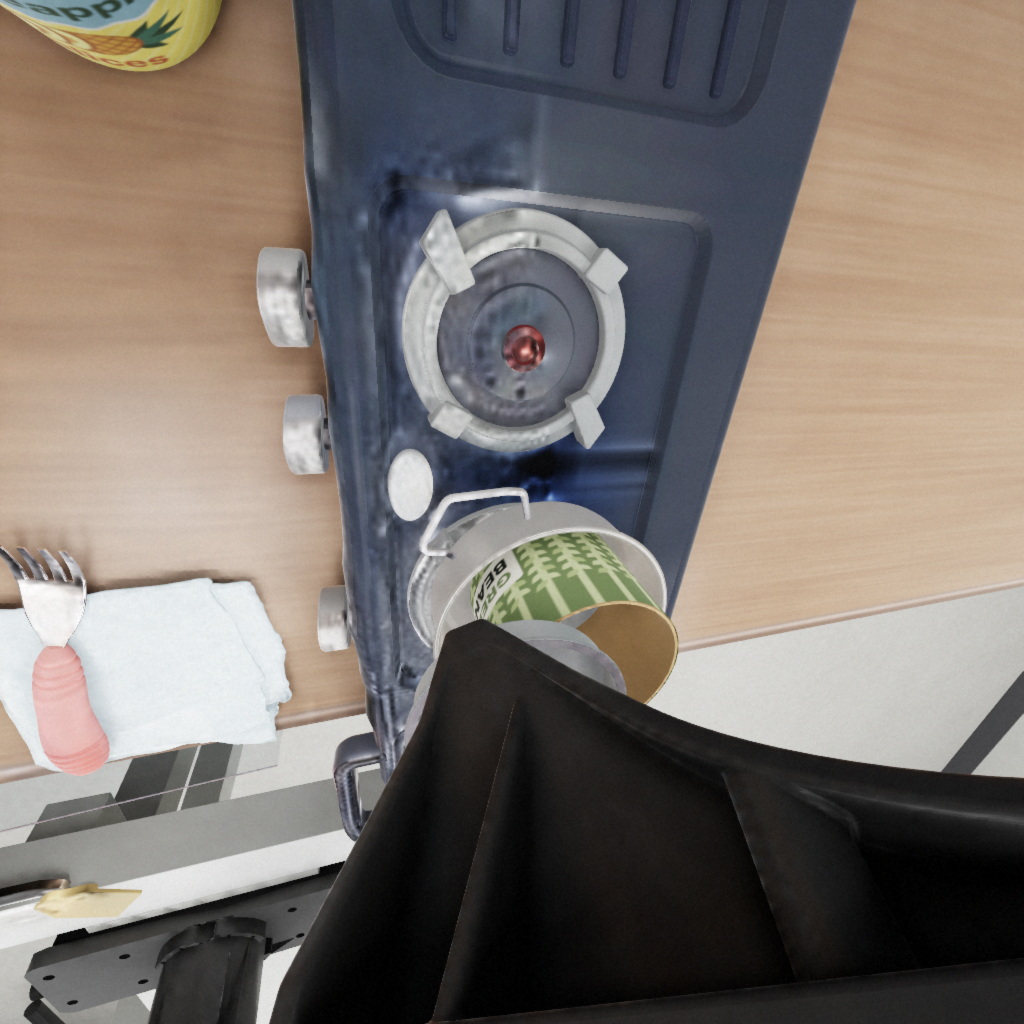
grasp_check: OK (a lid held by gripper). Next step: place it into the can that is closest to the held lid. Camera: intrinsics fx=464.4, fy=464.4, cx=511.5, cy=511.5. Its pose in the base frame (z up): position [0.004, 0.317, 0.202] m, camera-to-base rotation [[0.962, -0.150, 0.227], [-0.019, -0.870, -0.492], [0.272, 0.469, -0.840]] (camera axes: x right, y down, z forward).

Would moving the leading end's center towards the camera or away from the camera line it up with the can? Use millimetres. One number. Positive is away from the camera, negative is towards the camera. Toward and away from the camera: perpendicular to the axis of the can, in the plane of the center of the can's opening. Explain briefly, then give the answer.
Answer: Leading end at (512, 694), can at (592, 676)
Gap along the axis ≈ 4.1 mm
Pushed straight in, it lands at (509, 683)
Its miss has a component of 30.2 px towards the camera
Scale that way ≈ 2.02 px/mm
Offset = 30.2 / 2.02 = 15.0 mm
So: 15.0
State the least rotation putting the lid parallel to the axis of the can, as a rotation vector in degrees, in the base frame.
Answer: [0, 4, 0]
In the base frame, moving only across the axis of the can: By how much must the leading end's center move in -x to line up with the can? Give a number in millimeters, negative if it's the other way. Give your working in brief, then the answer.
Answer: Move right ≈ 25.2 mm, along [0.95, 0.30, 0.00]
Move away from the camera ≈ 14.9 mm, along [0.30, -0.95, 0.00]
x: 25.2 × 0.95 + 14.9 × 0.3 = 28.4 mm
So: -28.4
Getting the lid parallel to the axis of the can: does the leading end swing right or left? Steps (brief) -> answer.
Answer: Leading end at (512, 694)
10 mm back along its center line: (520, 722)
If it were straight, that would be at (522, 722)
The difference has a component of 2.1 px left
At about 3.56 px/mm, that's 2.1 / 3.56 = 0.6 mm
Its tail end leans asin(0.6 / 10) = 3° that way, so its leading end points right
So: Left
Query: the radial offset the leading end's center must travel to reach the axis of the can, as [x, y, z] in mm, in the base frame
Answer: [28.6, -6.6, 0.0]
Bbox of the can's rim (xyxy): [504, 604, 673, 738]
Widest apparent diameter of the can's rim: 184 px
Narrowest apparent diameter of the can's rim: 115 px
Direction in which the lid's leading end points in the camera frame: [-0.21, -0.48, 0.85]
